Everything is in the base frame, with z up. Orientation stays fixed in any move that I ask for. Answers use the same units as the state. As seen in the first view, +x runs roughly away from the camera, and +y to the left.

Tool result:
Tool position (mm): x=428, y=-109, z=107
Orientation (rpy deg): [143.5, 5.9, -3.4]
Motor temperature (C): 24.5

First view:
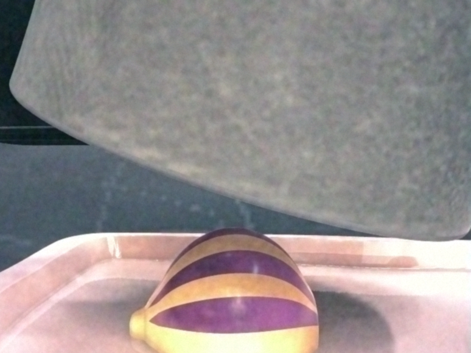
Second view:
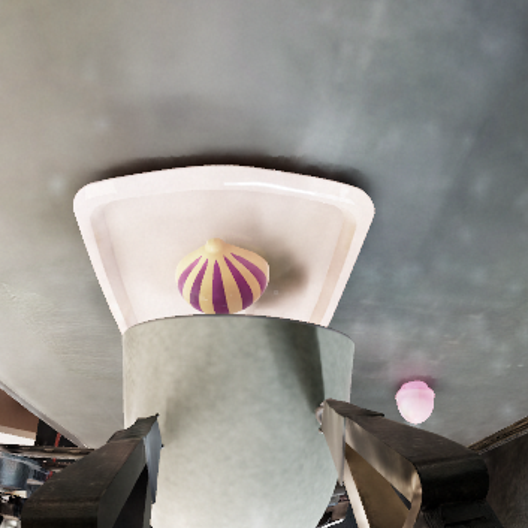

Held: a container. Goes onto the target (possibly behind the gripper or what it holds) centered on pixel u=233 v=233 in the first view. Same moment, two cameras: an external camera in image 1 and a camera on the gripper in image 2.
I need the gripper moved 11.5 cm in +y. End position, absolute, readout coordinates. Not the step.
x=428, y=6, z=107
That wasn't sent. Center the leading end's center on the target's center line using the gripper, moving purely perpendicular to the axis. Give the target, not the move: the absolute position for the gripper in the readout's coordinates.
x=417, y=-108, z=107
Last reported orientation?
[143.5, 5.9, -3.4]
